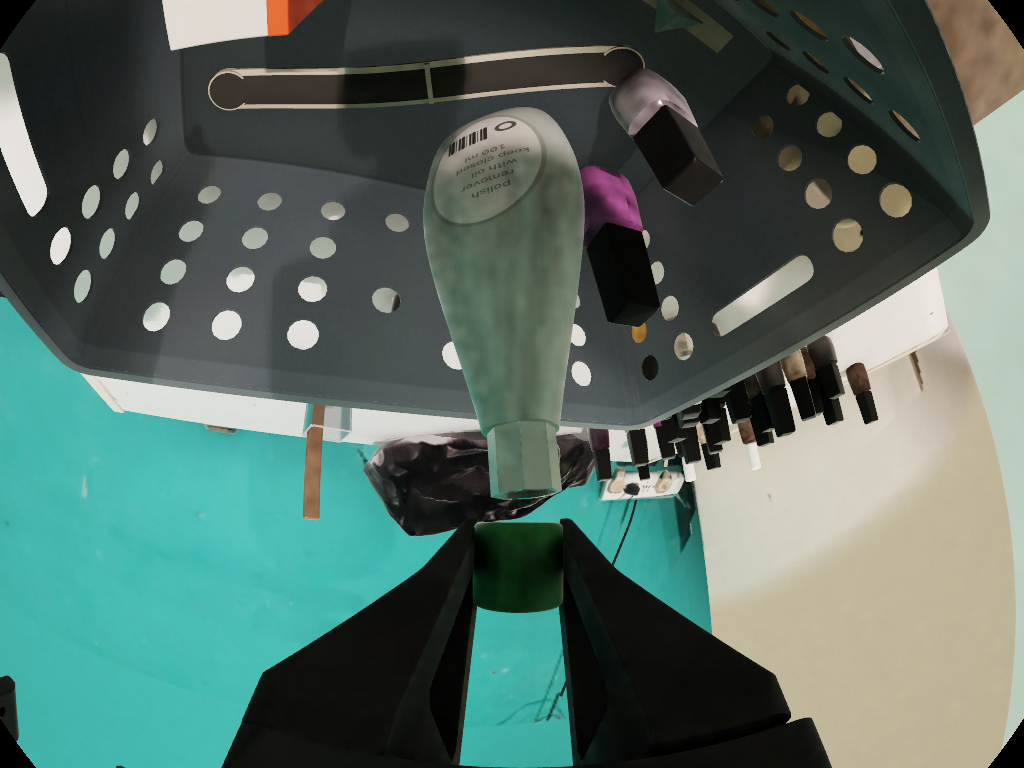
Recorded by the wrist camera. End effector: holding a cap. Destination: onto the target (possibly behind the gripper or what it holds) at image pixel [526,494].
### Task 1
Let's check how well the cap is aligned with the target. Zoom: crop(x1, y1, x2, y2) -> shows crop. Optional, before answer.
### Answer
crop(410, 440, 620, 650)
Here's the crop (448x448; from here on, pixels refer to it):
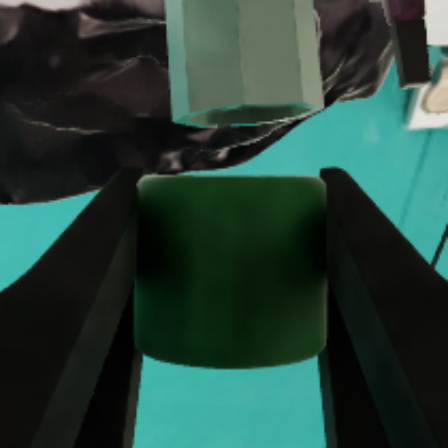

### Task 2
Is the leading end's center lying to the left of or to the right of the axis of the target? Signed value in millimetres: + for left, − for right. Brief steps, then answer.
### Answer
Leading end at (231, 175), target at (248, 116)
Gap along the axis ≈ 6.8 mm
Pushed straight on, it lands at (227, 120)
Its miss has a component of 21.5 px left
Scale that way ≈ 8.32 px/mm
Offset = 21.5 / 8.32 = 2.6 mm
So: 2.6

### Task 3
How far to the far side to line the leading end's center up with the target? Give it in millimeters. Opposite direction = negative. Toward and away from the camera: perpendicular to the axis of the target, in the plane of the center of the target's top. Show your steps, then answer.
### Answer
Leading end at (231, 175), target at (248, 116)
Gap along the axis ≈ 6.8 mm
Pushed straight on, it lands at (227, 120)
Its miss has a component of 2.9 px to the far side
Scale that way ≈ 1.16 px/mm
Offset = 2.9 / 1.16 = 2.5 mm
So: -2.5

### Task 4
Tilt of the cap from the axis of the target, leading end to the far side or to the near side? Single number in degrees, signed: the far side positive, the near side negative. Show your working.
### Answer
If it were straight, the cap would be seen about 86° from end-on
It's seen about 90° from end-on
Its back end leans 90 - 86 = 4° to the far side, so its leading end points to the near side
So: -4

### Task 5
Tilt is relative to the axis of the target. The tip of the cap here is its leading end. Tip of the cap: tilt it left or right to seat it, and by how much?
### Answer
Left by 5°

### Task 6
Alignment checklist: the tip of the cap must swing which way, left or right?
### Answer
left

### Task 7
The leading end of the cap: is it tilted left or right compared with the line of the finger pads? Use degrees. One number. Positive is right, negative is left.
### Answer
0
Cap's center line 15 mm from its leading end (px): (230, 297)
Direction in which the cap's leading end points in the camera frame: [0.01, -0.95, 0.33]
